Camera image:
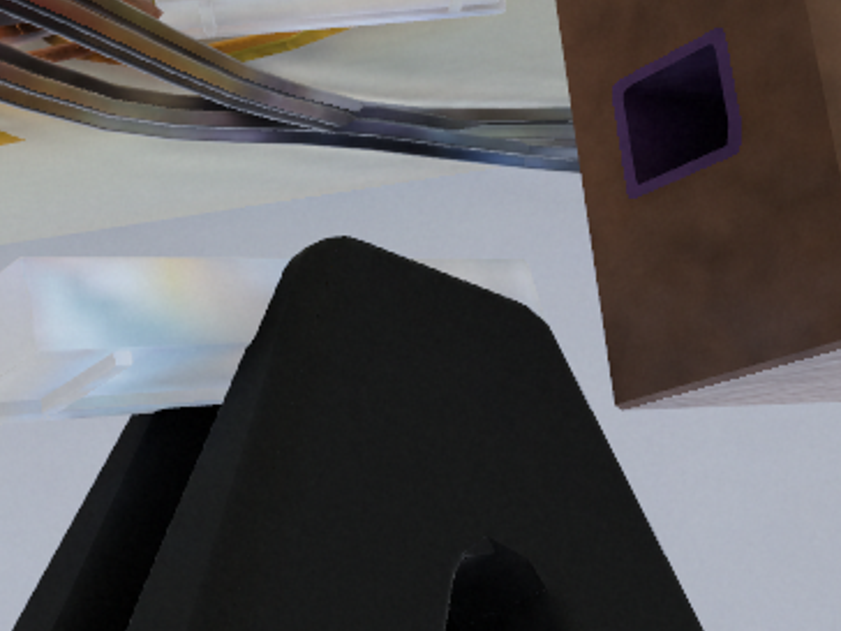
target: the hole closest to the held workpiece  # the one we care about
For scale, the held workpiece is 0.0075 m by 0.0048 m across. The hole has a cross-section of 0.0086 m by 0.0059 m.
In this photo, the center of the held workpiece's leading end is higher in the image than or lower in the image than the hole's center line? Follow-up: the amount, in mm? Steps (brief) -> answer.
Leading end at (500, 324), hole at (674, 115)
Gap along the axis ≈ 10.5 mm
Pushed straight in, it lands at (652, 323)
Its miss has a component of 208.8 px down in the image
Scale that way ≈ 17.68 px/mm
Offset = 208.8 / 17.68 = 11.8 mm
So: lower, 11.8 mm
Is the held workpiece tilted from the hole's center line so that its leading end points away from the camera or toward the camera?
away
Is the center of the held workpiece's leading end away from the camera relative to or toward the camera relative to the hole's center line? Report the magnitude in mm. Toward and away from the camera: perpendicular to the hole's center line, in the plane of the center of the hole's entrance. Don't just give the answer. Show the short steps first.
Leading end at (500, 324), hole at (674, 115)
Gap along the axis ≈ 10.5 mm
Pushed straight in, it lands at (652, 323)
Its miss has a component of 18.5 px away from the camera
Scale that way ≈ 11.18 px/mm
Offset = 18.5 / 11.18 = 1.7 mm
So: away, 1.7 mm
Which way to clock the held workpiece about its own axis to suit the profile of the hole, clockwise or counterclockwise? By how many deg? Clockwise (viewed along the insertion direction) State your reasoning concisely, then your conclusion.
Across its leading end, its midline runs from (487, 282) to (512, 367)
Matched to the hole, that would run from (492, 280) to (507, 369)
So it's rolled about 9° counterclockwise
So: clockwise, 9°
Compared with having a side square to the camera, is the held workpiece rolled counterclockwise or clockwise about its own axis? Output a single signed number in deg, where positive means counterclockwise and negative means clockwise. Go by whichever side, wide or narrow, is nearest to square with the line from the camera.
19
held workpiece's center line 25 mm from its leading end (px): (111, 338)
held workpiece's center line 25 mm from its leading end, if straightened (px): (51, 327)
